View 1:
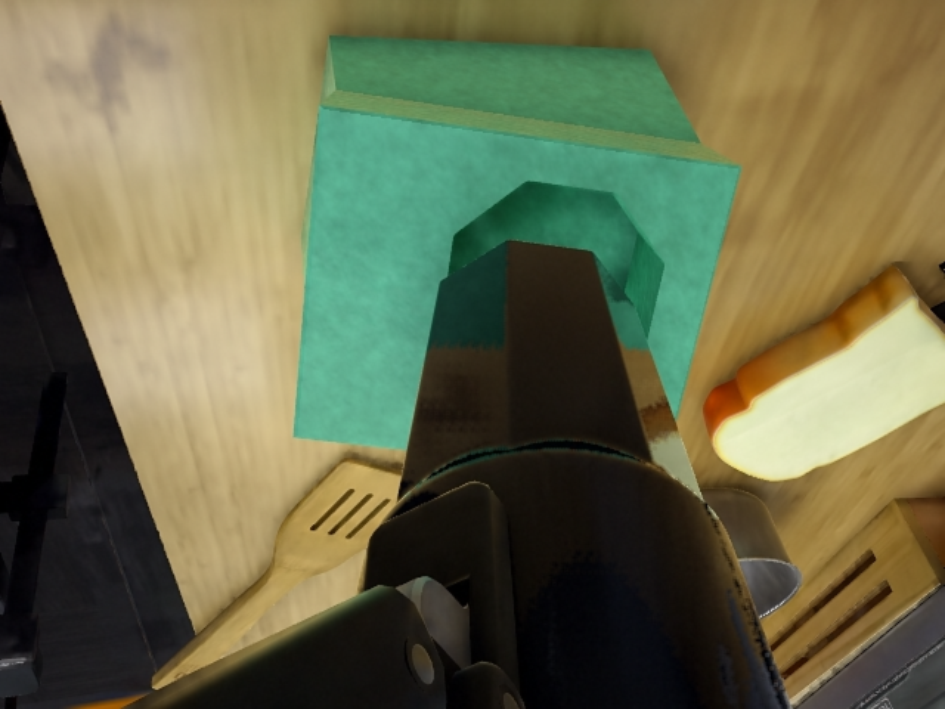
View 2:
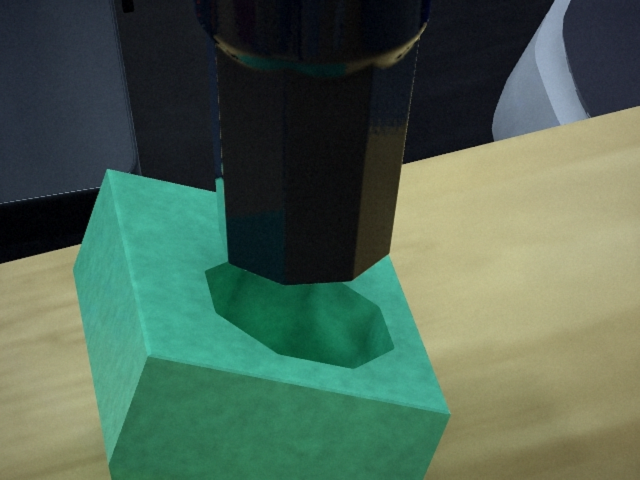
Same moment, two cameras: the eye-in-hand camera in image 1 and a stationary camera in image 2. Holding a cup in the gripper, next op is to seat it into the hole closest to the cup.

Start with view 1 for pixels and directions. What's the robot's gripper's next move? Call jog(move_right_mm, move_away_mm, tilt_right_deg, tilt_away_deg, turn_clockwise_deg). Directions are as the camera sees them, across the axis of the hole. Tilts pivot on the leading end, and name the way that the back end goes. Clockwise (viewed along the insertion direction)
jog(8.5, -0.1, 8, -15, 0)
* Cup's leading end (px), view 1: (530,325)
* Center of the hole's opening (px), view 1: (552,291)
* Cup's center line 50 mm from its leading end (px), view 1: (539,464)
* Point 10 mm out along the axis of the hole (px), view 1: (556,303)
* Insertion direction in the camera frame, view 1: [-0.03, -0.37, 0.93]
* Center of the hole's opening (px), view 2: (299,309)
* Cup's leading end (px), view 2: (303,242)
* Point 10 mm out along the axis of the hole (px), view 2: (309,283)
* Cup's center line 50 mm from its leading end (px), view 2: (308,100)
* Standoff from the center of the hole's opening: 19.6 mm
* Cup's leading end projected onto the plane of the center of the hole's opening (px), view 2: (283,294)
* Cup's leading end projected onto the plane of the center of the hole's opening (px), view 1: (523,301)
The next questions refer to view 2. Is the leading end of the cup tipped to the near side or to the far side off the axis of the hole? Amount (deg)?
Far side, 6 deg
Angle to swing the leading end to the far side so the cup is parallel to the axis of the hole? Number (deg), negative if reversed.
-6
